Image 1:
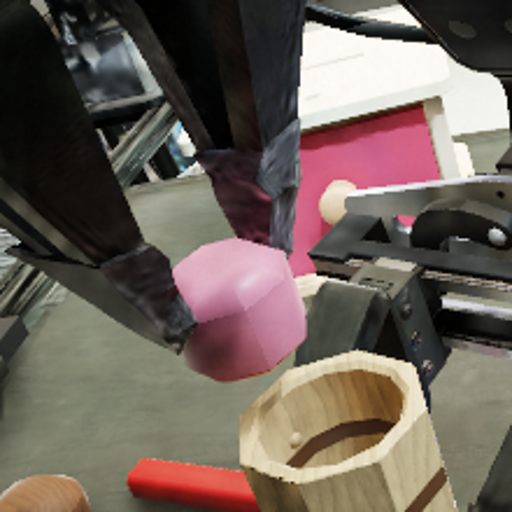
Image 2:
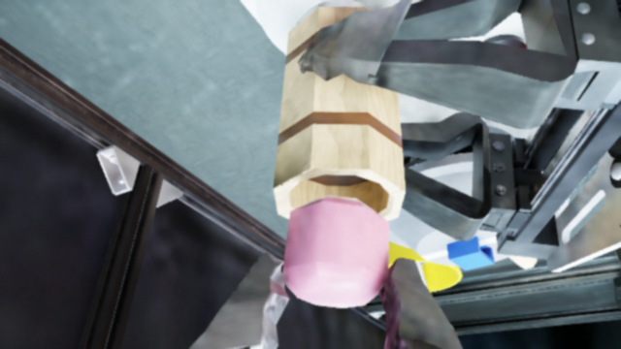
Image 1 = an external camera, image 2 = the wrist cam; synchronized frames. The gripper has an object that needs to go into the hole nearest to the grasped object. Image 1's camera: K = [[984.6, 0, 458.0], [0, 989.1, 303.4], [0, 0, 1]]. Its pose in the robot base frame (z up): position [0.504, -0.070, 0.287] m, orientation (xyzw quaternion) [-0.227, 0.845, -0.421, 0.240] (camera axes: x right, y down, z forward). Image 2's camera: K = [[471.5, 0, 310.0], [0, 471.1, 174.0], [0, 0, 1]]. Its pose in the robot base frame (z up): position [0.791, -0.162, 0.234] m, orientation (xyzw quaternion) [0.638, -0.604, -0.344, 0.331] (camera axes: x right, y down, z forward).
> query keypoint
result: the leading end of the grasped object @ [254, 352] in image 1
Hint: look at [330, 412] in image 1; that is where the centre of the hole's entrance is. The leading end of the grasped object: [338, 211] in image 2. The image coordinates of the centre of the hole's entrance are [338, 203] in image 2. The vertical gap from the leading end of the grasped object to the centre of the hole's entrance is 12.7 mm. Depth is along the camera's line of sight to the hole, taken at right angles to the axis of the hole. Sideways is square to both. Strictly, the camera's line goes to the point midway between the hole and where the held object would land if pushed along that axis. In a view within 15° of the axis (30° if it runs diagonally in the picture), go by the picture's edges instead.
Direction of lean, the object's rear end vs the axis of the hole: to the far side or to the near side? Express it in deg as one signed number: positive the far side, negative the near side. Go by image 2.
2

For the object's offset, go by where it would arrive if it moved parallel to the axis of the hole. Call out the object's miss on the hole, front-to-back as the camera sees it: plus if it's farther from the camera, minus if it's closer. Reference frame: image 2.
-18 mm

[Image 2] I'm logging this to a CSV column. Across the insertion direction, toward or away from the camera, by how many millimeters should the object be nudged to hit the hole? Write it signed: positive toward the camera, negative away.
-18

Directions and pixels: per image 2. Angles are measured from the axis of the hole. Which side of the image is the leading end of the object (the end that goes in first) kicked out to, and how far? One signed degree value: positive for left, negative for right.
-3°

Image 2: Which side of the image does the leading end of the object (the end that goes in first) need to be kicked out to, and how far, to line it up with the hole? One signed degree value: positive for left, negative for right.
3°

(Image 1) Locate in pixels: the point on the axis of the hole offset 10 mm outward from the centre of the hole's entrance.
[317, 377]

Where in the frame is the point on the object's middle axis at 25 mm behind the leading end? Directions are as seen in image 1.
[215, 264]

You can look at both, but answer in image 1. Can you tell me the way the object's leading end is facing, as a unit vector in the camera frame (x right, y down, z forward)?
[0.21, 0.78, 0.59]

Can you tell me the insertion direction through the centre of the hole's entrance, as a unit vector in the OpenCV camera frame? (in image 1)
[0.21, 0.82, 0.53]

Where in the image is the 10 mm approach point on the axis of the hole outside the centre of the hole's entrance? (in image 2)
[337, 231]

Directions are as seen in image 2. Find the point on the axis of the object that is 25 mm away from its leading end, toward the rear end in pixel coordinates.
[332, 297]

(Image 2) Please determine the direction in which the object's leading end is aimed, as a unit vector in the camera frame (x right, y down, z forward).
[0.10, -0.86, 0.50]

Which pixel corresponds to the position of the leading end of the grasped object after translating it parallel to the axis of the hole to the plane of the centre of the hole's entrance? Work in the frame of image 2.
[339, 173]

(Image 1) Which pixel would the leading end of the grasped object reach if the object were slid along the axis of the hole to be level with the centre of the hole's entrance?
[271, 396]
